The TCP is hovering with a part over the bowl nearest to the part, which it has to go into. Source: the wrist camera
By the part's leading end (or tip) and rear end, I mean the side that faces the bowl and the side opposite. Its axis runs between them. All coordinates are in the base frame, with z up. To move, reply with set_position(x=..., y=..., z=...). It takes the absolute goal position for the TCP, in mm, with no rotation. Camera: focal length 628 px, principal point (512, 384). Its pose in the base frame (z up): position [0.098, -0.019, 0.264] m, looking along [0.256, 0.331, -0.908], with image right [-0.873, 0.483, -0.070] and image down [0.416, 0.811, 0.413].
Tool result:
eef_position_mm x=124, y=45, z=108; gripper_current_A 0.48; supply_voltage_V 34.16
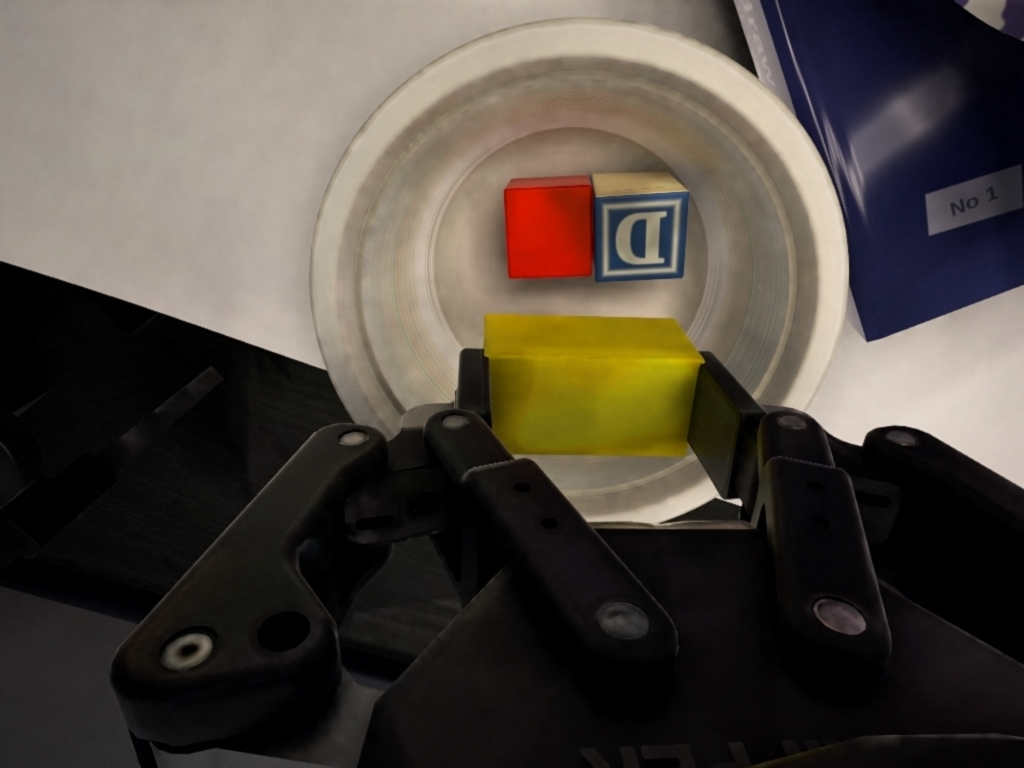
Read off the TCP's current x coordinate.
124 mm

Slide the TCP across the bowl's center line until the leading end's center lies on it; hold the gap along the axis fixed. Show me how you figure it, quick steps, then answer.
Now at x=124, y=45, z=108
Move by x=-3, y=-10, z=0
x: 124 - 3 = 121
y: 45 - 10 = 35
z: 108 + 0 = 108
Answer: set_position(x=121, y=35, z=108)
